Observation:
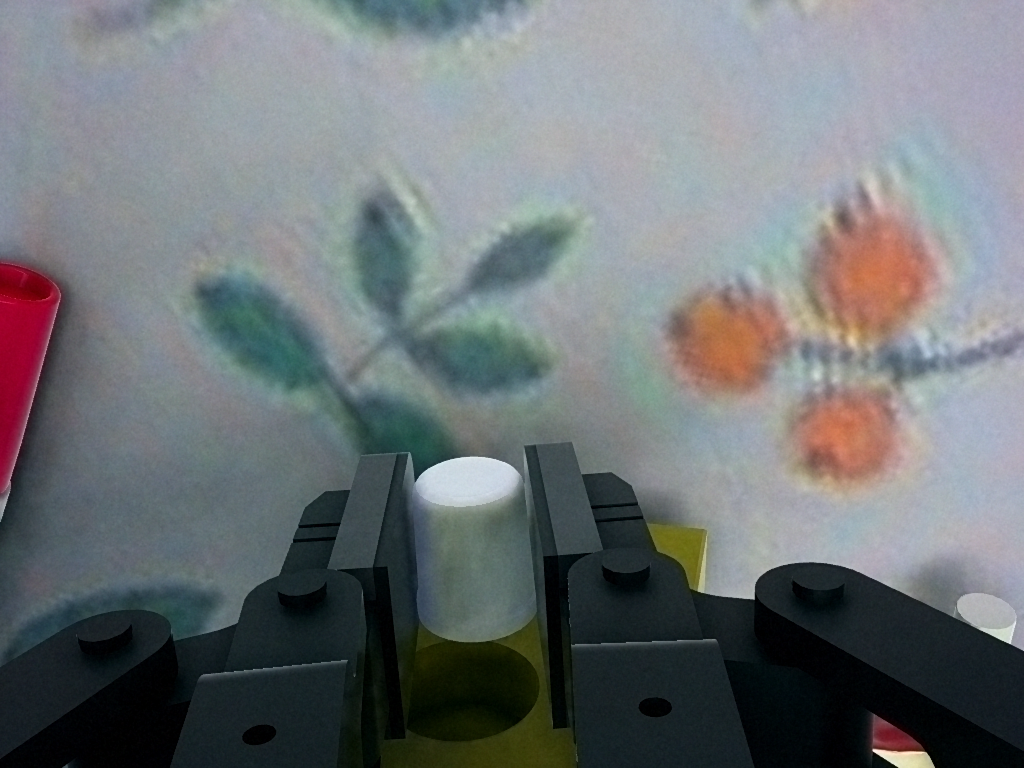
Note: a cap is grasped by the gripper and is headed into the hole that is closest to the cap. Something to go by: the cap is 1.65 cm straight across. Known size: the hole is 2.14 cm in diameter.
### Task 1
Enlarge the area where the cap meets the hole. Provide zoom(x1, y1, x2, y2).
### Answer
zoom(250, 318, 700, 768)
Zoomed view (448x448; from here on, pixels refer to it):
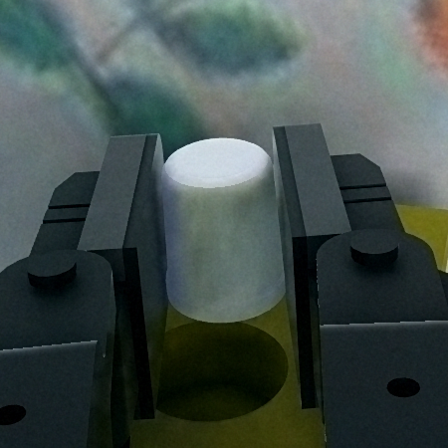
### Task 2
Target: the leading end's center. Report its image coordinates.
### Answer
(227, 287)
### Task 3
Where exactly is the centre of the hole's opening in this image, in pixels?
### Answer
(211, 367)
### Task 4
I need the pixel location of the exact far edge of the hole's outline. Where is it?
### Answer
(209, 320)
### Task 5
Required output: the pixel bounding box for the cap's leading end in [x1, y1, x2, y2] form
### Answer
[167, 253, 286, 323]
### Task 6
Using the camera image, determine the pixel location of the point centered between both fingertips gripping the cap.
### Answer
(221, 213)
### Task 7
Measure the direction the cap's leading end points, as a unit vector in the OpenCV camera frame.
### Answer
[0.06, 0.92, 0.39]
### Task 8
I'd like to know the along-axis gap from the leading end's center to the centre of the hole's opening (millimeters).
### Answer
10.9
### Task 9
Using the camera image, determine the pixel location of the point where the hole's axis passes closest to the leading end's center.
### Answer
(207, 302)
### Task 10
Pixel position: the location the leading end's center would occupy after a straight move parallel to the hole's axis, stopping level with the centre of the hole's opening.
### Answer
(230, 351)
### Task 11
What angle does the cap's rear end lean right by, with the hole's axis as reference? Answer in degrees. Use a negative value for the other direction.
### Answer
-2
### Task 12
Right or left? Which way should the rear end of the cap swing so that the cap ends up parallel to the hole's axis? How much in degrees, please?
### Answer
2° right
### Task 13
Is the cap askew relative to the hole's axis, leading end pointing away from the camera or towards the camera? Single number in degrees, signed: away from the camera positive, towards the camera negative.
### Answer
-1
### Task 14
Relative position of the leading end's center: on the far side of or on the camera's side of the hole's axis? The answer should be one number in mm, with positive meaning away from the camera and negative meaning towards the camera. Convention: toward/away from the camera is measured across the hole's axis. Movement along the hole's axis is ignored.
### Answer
3.2
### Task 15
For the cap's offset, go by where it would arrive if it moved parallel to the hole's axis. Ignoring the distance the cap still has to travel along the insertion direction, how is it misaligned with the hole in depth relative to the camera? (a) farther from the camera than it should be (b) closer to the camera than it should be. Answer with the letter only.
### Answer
a
